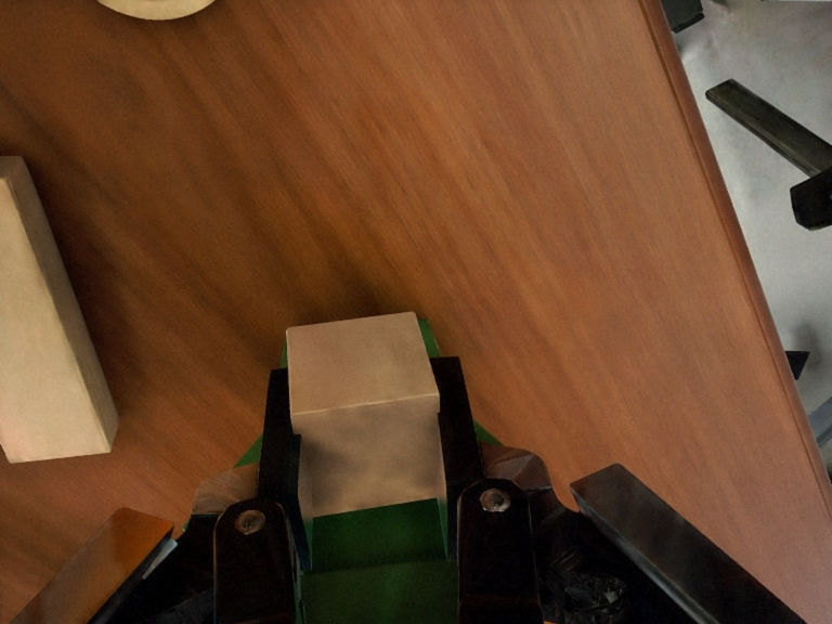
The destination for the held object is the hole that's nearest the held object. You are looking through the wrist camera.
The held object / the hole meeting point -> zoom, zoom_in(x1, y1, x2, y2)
zoom_in(270, 260, 600, 590)
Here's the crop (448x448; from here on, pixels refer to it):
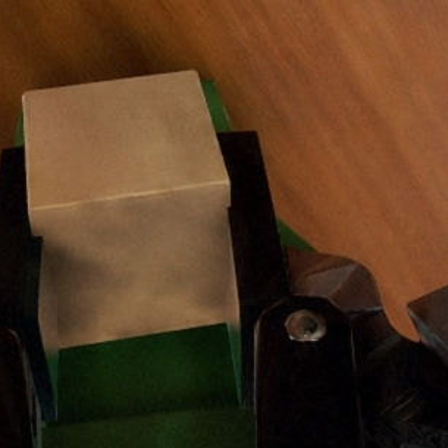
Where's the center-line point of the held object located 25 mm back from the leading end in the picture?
(120, 150)
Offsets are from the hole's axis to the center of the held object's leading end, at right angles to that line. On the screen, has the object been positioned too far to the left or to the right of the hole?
It has been positioned too far to the right.
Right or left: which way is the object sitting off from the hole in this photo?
right
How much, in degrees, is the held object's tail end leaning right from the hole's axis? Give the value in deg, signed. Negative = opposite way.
1
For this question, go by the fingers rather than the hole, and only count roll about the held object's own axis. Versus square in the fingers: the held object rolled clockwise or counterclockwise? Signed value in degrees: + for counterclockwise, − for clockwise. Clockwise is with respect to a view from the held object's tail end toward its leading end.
5
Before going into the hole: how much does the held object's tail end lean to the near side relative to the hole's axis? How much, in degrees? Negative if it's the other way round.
-1
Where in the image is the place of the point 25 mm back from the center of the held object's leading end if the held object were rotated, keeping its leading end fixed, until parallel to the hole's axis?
(119, 152)
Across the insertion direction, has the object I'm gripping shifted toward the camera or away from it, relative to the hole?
It has shifted away from the camera.
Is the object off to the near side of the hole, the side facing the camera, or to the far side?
far
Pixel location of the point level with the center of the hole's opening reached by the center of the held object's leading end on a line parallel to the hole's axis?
(138, 313)
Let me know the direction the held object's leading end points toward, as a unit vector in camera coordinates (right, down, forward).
[0.04, 0.83, 0.56]
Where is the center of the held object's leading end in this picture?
(133, 270)
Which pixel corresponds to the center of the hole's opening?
(134, 331)
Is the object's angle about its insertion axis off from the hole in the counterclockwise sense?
Yes.
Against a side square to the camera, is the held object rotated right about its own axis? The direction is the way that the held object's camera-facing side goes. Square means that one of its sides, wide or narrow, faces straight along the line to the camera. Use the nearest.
Yes
